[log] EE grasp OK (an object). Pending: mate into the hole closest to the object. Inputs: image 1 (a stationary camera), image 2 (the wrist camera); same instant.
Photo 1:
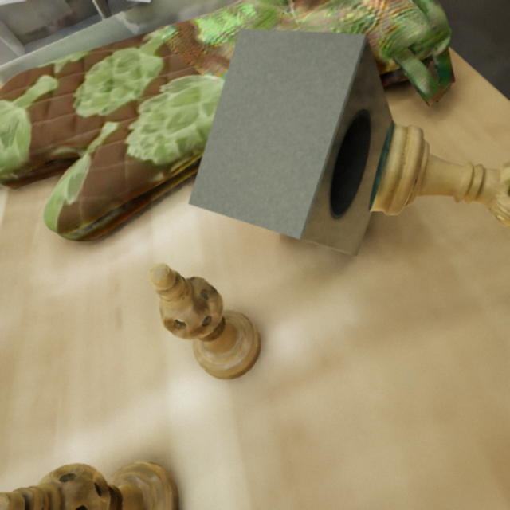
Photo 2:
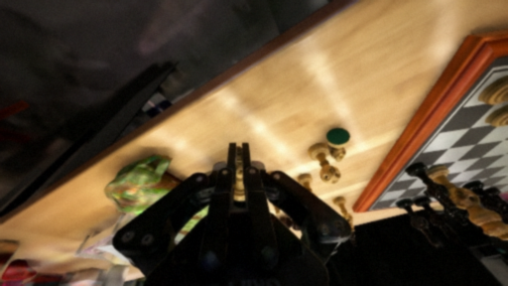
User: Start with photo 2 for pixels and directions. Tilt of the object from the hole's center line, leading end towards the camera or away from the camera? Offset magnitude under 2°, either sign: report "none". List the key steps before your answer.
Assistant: Leading end at (241, 191)
50 mm back along its center line: (239, 160)
If it were straight, that would be at (249, 167)
The difference has a component of 4.1 px away from the camera
At about 0.71 px/mm, that's 4.1 / 0.71 = 5.8 mm
Its tail end leans asin(5.8 / 50) = 7° that way, so its leading end points towards the camera
Answer: towards

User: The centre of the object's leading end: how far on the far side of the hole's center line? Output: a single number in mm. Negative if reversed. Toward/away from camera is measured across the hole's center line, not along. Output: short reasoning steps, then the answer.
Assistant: Photo 2: leading end at (241, 191), hole at (241, 195)
Photo 1: leading end at (379, 167), hole at (351, 166)
Let g be the gap along the axis, d the offset away from photo 2's camera, and s the offset to the right in photo 2
s ≈ -1.8 mm
In photo 2 it looks 3.8 mm out along the axis: 0.51 g + 0.86 d + 0.01 s = 3.8
In photo 1 it looks 8.7 mm out along the axis: 0.96 g + 0.14 d - 0.25 s = 8.7
Solving: g = 8.7 mm, d = -0.7 mm
Answer: -0.7

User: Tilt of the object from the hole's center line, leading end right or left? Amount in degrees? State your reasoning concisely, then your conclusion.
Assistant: Leading end at (241, 191)
50 mm back along its center line: (239, 160)
If it were straight, that would be at (249, 167)
The difference has a component of 11.8 px left
At about 0.93 px/mm, that's 11.8 / 0.93 = 12.7 mm
Its tail end leans asin(12.7 / 50) = 15° that way, so its leading end points right
Answer: 15° right

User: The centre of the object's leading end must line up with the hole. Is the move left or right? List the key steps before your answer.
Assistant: Leading end at (241, 191), hole at (241, 195)
Gap along the axis ≈ 8.7 mm
Pushed straight in, it lands at (239, 195)
Its miss has a component of 1.4 px left
Scale that way ≈ 0.77 px/mm
Offset = 1.4 / 0.77 = 1.8 mm
Answer: right

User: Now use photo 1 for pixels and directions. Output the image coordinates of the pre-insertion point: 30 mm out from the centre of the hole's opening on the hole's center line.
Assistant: (449, 187)

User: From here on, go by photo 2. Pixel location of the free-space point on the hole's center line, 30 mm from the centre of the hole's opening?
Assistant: (245, 182)

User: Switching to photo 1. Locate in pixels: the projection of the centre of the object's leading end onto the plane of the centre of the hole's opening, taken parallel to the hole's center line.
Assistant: (353, 162)

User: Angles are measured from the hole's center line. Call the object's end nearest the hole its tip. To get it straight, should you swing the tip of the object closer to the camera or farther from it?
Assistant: farther

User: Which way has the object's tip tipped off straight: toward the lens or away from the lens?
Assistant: Toward the lens, by 16°.

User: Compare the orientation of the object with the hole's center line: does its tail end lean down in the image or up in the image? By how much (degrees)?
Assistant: 1° up

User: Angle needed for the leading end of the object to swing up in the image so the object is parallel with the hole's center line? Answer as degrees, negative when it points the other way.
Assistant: 1
